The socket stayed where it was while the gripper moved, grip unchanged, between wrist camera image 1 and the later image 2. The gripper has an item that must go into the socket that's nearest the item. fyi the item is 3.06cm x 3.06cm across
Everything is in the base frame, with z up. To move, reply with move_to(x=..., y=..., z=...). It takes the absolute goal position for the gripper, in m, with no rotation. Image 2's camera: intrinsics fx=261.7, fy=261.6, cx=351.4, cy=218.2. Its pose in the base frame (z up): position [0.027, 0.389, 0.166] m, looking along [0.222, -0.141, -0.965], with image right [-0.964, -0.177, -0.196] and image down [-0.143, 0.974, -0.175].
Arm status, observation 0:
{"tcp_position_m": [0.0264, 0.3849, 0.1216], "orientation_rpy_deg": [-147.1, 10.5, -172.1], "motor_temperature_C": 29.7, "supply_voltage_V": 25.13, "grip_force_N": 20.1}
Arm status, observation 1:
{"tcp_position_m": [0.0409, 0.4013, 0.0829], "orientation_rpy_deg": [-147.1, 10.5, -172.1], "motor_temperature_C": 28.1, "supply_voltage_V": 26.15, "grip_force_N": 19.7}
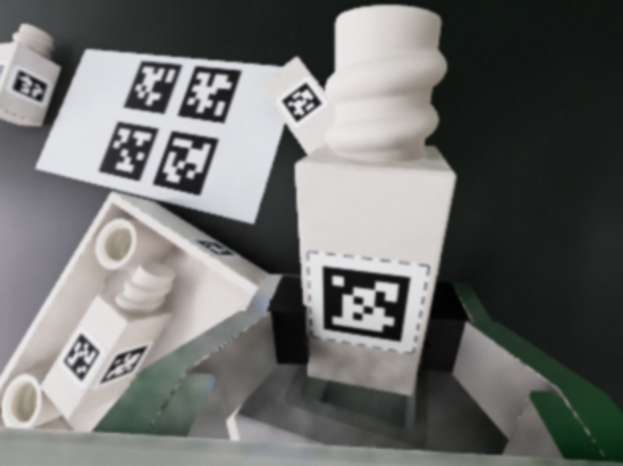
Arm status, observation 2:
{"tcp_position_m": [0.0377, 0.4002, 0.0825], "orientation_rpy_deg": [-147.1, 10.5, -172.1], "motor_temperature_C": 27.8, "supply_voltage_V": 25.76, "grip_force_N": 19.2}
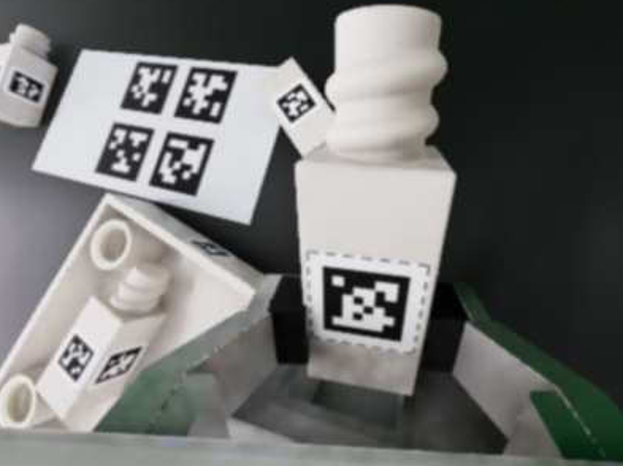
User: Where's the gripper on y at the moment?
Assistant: 0.4002
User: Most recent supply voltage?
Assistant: 25.76 V
